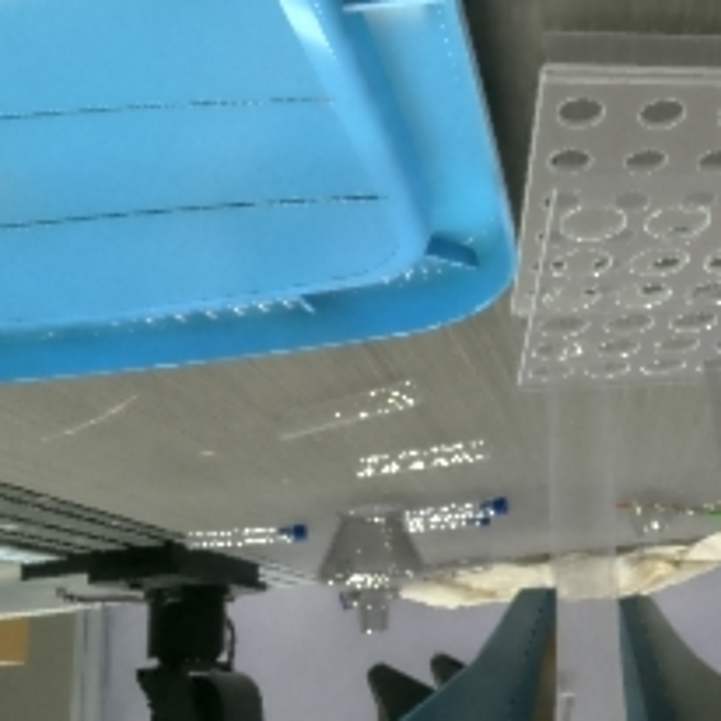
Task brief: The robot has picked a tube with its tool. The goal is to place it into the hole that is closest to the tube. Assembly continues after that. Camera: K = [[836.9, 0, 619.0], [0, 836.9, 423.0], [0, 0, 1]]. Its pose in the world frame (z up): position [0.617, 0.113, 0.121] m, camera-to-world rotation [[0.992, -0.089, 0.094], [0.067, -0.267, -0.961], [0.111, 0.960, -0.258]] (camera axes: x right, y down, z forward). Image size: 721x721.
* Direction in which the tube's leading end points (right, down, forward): [-0.05, -0.90, 0.43]
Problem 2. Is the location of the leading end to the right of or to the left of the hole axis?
Left
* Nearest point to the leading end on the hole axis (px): (606, 338)
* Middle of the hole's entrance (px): (593, 224)
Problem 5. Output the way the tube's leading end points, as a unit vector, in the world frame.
[0.07, -0.17, -0.98]
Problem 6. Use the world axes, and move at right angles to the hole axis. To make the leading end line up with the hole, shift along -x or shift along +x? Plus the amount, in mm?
+x, 6.2 mm
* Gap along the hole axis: 25.9 mm
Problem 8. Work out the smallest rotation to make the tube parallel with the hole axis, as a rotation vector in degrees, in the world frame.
[10, 4, 0]
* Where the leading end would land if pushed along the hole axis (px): (564, 228)
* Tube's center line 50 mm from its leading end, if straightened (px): (601, 590)
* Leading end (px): (576, 342)
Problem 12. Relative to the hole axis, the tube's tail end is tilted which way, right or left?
Left
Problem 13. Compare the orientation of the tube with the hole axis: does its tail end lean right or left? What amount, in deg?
Left, 3.1°
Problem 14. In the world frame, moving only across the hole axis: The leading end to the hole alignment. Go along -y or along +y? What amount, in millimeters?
+y, 0.7 mm
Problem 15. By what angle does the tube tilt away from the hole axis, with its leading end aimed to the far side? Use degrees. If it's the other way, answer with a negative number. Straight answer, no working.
10.3
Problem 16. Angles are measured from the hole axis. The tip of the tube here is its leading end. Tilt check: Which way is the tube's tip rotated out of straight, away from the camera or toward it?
The tip is rotated 10.3° away from the camera.
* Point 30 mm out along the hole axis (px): (608, 357)
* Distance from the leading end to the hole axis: 6.2 mm
